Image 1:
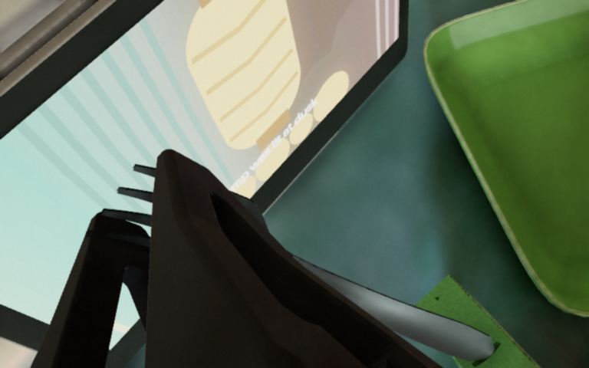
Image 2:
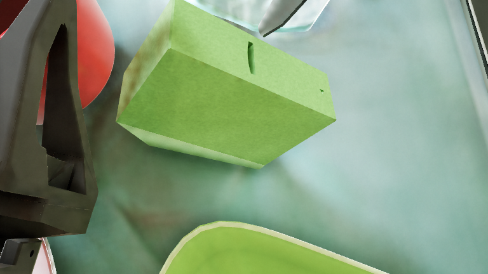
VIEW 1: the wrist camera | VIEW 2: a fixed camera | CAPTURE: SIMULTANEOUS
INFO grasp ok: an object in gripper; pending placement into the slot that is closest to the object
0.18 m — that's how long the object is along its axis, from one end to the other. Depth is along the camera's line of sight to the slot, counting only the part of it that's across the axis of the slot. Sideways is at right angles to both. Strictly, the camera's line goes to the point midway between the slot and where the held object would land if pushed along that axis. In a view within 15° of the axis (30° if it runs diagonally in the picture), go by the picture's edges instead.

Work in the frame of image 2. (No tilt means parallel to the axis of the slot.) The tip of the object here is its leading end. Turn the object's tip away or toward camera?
away

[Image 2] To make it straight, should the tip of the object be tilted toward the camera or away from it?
The tip should be tilted 8° away from the camera.

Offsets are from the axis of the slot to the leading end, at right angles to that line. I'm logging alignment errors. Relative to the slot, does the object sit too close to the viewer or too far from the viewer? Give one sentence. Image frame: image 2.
It sits too close to the viewer.

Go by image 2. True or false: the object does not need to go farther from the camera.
False
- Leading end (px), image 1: (489, 353)
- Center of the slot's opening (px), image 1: (486, 354)
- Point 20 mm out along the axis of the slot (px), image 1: (470, 341)
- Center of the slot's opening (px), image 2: (251, 57)
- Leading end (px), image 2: (260, 31)
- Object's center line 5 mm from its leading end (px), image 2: (270, 20)
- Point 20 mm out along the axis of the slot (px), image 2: (287, 21)
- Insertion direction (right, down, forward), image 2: [-0.58, 0.44, 0.68]
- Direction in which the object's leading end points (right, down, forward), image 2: [-0.60, 0.55, 0.58]
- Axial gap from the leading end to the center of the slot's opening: 13.5 mm
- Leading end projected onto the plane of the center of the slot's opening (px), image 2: (237, 55)
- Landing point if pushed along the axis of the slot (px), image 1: (500, 362)

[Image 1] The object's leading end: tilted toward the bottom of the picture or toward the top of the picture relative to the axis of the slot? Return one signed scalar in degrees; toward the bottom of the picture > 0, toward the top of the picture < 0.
-2

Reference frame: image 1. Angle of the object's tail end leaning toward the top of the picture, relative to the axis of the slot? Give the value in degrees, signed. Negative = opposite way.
-2

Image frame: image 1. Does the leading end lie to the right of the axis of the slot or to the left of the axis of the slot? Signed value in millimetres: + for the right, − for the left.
5.1

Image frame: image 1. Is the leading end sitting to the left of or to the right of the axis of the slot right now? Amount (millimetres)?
Right, 5.1 mm
